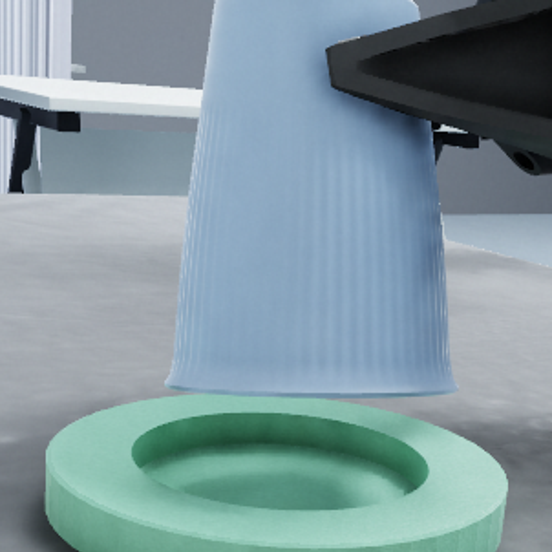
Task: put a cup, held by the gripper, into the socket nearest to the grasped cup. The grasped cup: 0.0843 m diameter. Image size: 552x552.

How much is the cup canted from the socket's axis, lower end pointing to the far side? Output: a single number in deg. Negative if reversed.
-12
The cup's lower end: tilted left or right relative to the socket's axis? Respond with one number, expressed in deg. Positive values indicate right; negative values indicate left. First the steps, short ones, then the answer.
Lower end at (313, 389)
50 mm back along its center line: (314, 214)
If it were straight, that would be at (326, 216)
The difference has a component of 12.7 px left
At about 3.57 px/mm, that's 12.7 / 3.57 = 3.6 mm
Its top leans asin(3.6 / 50) = 4° that way, so its lower end points right
Final answer: 4
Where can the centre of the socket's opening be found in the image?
(282, 456)
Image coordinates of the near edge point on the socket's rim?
(276, 509)
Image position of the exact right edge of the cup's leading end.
(457, 391)
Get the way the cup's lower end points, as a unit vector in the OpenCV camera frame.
[-0.01, 0.99, 0.10]
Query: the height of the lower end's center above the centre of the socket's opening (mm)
21.2 mm
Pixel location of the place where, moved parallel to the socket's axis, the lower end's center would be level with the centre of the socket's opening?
(307, 458)
